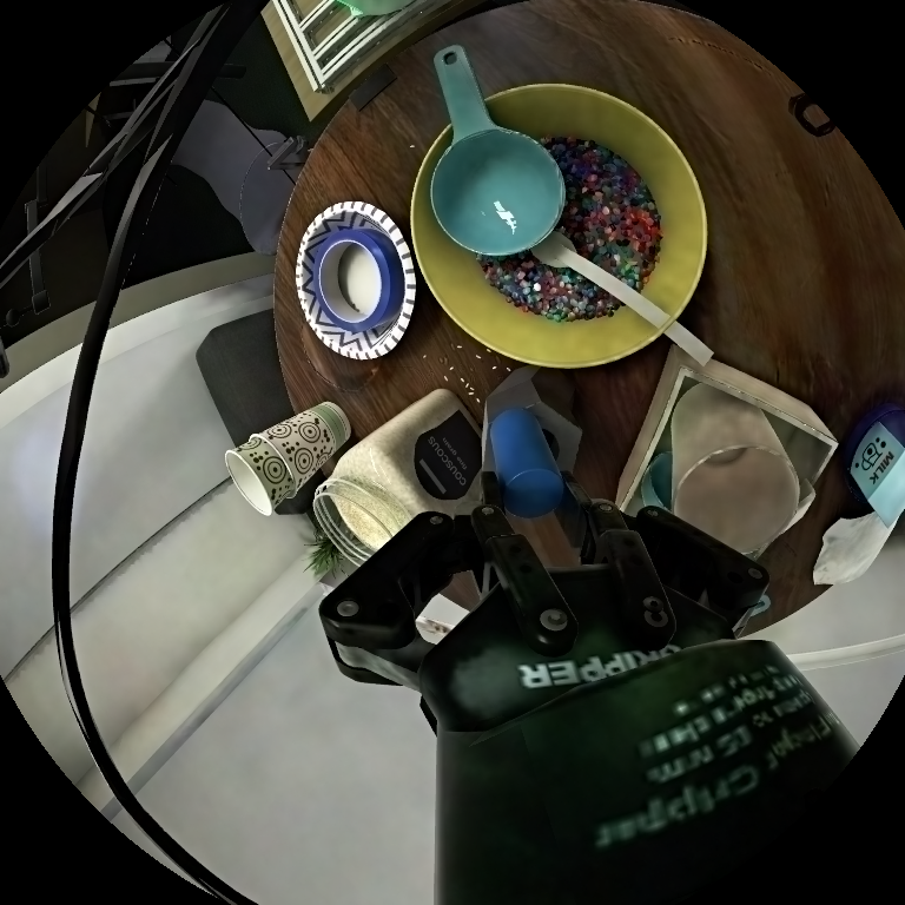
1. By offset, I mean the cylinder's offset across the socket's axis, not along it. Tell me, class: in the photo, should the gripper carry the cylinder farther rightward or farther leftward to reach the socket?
It should carry it farther rightward.

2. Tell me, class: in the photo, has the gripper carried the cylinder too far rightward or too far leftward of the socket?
It has carried it too far leftward.

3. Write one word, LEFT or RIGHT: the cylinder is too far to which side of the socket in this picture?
LEFT

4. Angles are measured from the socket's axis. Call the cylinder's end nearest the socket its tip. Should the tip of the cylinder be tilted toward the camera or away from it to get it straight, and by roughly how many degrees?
Away from the camera, 4.1°

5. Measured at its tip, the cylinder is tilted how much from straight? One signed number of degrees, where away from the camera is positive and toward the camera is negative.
-4.1°

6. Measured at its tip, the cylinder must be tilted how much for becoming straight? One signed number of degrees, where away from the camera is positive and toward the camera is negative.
+4.1°

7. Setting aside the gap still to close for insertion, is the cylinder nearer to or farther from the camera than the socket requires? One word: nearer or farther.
nearer

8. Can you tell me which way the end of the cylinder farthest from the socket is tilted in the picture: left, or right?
Right

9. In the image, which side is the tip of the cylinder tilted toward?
Left
